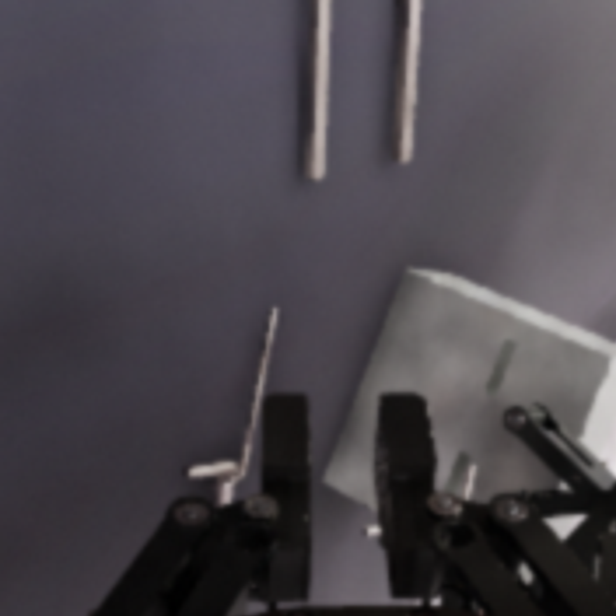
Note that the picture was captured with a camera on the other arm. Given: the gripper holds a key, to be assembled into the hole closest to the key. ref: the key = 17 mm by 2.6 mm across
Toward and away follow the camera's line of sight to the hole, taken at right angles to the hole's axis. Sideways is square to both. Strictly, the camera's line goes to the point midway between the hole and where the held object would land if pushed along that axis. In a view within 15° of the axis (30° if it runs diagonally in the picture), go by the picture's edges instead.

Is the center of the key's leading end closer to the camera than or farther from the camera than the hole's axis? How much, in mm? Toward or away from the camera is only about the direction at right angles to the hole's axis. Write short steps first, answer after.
Leading end at (468, 490), hole at (454, 479)
Gap along the axis ≈ 3.1 mm
Pushed straight in, it lands at (472, 488)
Its miss has a component of 14.6 px closer to the camera
Scale that way ≈ 2.88 px/mm
Offset = 14.6 / 2.88 = 5.1 mm
So: 5.1 mm closer
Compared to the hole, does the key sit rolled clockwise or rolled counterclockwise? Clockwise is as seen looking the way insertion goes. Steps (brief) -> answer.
Across its leading end, its midline runs from (463, 514) to (473, 465)
Matched to the hole, that would run from (458, 512) to (478, 467)
So it's rolled about 13° counterclockwise
So: counterclockwise
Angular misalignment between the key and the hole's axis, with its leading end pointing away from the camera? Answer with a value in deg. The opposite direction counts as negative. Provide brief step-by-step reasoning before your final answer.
If it were straight, the key would be seen about 25° from end-on
It's seen about 28° from end-on
Its tail end leans 28 - 25 = 3° farther from the camera, so its leading end points closer to the camera
So: -3
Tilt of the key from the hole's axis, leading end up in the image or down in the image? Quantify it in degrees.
4° down
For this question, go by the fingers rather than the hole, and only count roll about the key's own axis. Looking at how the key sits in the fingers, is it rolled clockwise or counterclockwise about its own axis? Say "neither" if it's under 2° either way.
counterclockwise
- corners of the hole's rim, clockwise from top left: (459, 450), (470, 456), (448, 507), (438, 502)
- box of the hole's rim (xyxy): [438, 450, 470, 507]
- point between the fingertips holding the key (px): (397, 512)
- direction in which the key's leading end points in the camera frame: [0.62, 0.23, 0.75]
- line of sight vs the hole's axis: 25°
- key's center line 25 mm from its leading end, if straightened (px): (434, 500)
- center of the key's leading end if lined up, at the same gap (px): (450, 480)
